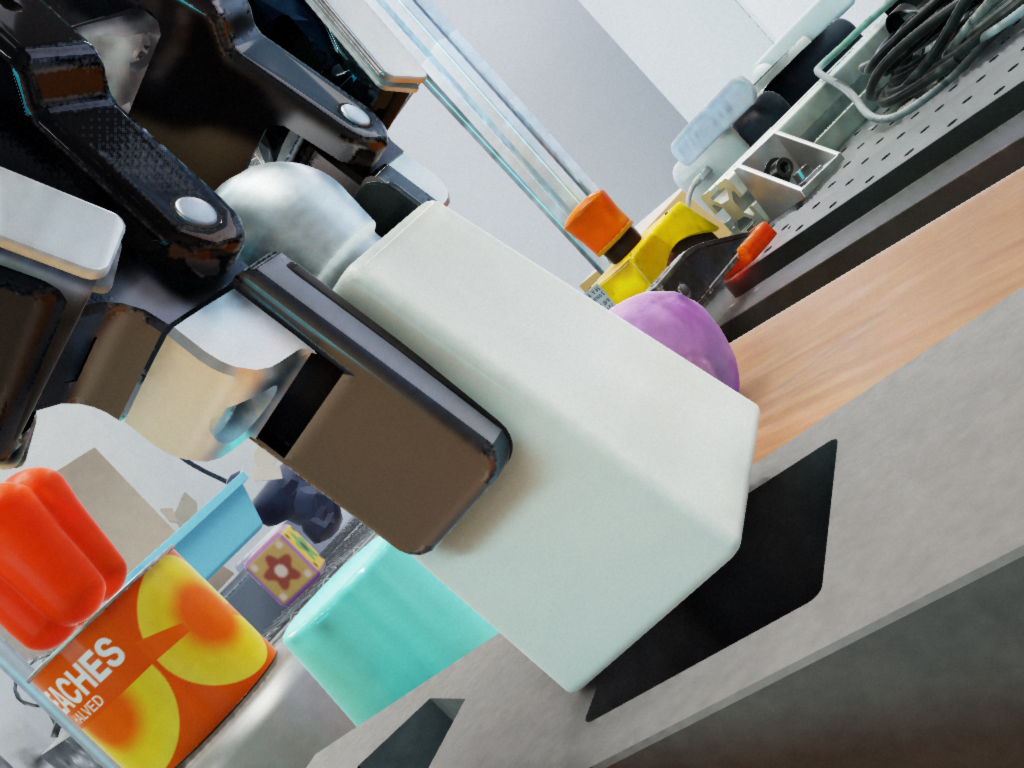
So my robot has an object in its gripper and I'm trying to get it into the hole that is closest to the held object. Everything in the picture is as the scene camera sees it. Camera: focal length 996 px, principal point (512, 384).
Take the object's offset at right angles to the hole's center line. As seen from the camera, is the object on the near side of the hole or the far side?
far
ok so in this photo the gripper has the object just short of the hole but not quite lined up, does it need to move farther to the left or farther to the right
farther to the right
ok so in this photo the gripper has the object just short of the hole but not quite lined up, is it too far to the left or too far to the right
too far to the left
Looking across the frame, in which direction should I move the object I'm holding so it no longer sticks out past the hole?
To the right.
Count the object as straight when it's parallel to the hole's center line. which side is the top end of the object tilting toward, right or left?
left
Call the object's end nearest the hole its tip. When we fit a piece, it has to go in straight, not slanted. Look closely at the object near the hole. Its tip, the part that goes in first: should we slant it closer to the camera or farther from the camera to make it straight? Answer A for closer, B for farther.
B
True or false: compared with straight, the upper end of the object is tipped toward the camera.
False
